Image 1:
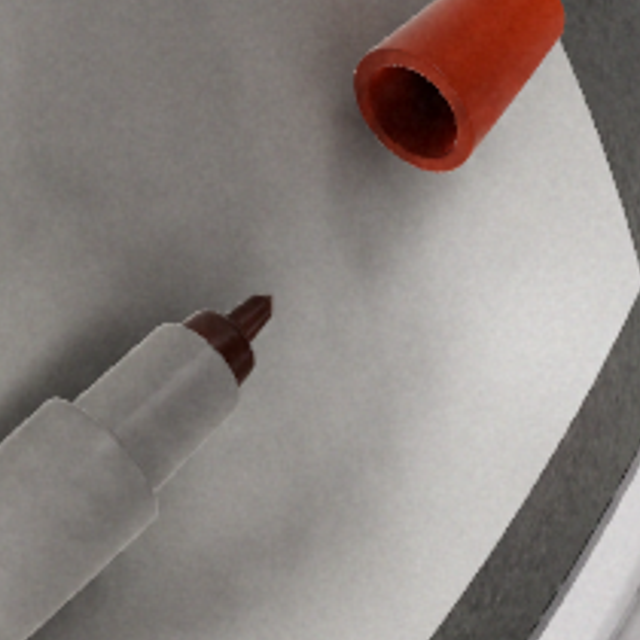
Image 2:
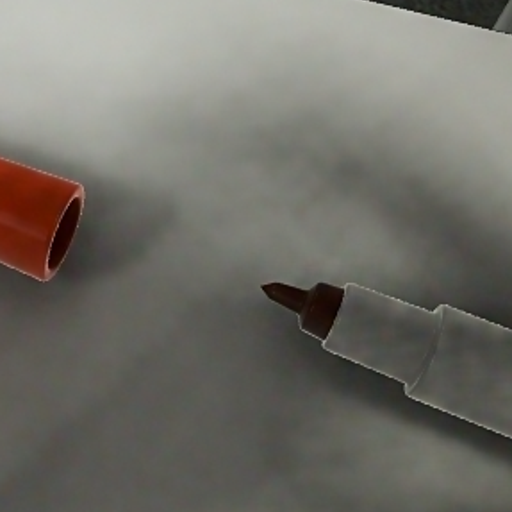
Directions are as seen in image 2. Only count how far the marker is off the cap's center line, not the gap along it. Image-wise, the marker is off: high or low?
High
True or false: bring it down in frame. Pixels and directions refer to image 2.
True
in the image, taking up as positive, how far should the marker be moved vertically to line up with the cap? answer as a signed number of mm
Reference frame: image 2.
-3.4 mm
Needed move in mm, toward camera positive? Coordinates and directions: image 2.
2.9 mm
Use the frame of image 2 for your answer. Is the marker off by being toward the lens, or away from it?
Away from the lens, 2.9 mm.
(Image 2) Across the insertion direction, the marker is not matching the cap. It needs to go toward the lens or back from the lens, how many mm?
Toward the lens, 2.9 mm.
